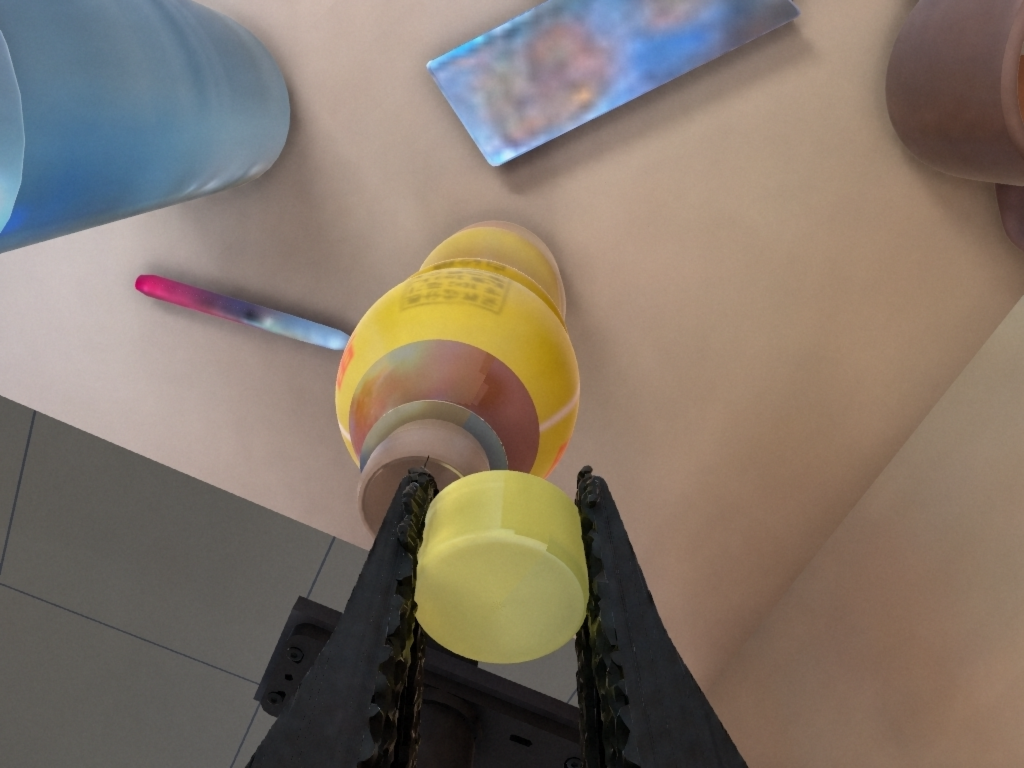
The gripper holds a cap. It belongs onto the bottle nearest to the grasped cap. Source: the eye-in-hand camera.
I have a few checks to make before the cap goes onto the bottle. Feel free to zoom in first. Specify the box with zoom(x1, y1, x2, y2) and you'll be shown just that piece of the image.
zoom(240, 200, 800, 760)
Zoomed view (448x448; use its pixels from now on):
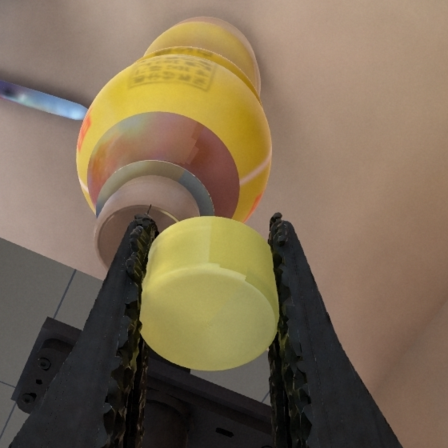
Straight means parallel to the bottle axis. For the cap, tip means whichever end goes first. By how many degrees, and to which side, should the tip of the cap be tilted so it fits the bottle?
2° to the right
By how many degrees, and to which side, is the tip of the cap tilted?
2° to the left
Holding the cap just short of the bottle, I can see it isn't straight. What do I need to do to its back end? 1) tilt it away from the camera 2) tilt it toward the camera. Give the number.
2
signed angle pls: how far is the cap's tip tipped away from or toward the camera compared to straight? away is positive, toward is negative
-6°
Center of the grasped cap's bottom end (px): (211, 269)
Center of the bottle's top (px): (144, 247)
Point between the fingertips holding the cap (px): (211, 226)
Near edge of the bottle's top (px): (152, 203)
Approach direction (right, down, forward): [0.05, -0.36, 0.93]
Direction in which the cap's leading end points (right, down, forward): [0.04, -0.46, 0.89]
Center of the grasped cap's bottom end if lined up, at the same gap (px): (138, 263)
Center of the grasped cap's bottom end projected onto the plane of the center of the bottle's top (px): (212, 252)
